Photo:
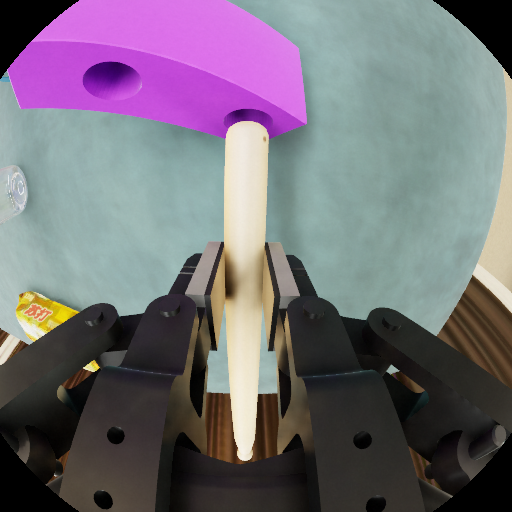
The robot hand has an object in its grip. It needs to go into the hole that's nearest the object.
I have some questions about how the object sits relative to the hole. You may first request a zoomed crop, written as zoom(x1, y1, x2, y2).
zoom(150, 30, 390, 270)
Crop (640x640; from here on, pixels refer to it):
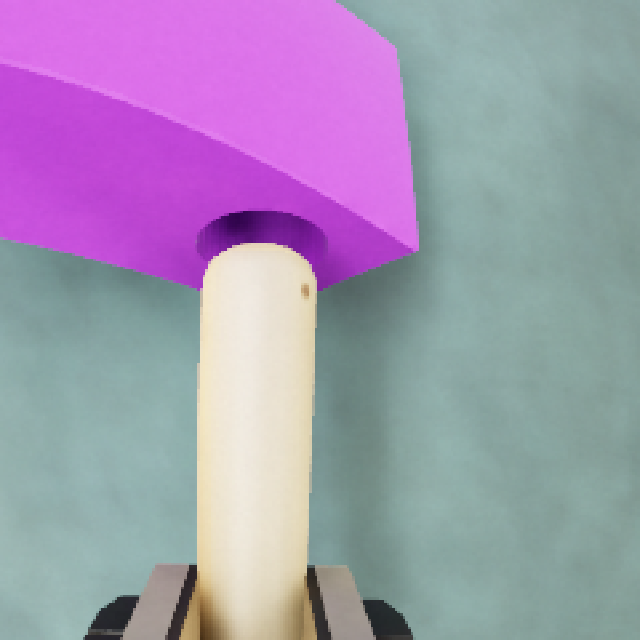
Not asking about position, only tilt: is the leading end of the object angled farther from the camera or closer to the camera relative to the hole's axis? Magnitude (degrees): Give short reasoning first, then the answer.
If it were straight, the object would be seen about 58° from end-on
It's seen about 70° from end-on
Its rear end leans 70 - 58 = 12° farther from the camera, so its leading end points closer to the camera
Final answer: closer, 12°
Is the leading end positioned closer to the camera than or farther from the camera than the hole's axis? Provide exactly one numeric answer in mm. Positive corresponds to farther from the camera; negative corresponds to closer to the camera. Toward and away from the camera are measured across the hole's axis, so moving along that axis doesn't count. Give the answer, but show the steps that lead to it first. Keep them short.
Leading end at (260, 249), hole at (262, 246)
Gap along the axis ≈ 6.0 mm
Pushed straight in, it lands at (262, 215)
Its miss has a component of 31.0 px closer to the camera
Scale that way ≈ 3.49 px/mm
Offset = 31.0 / 3.49 = 8.9 mm
Final answer: -8.9
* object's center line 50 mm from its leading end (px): (251, 599)
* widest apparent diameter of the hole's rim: 133 px
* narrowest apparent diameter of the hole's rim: 67 px
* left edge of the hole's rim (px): (195, 246)
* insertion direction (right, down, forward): [0.02, -1.00, -0.06]
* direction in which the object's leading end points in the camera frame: [0.03, -0.96, -0.27]
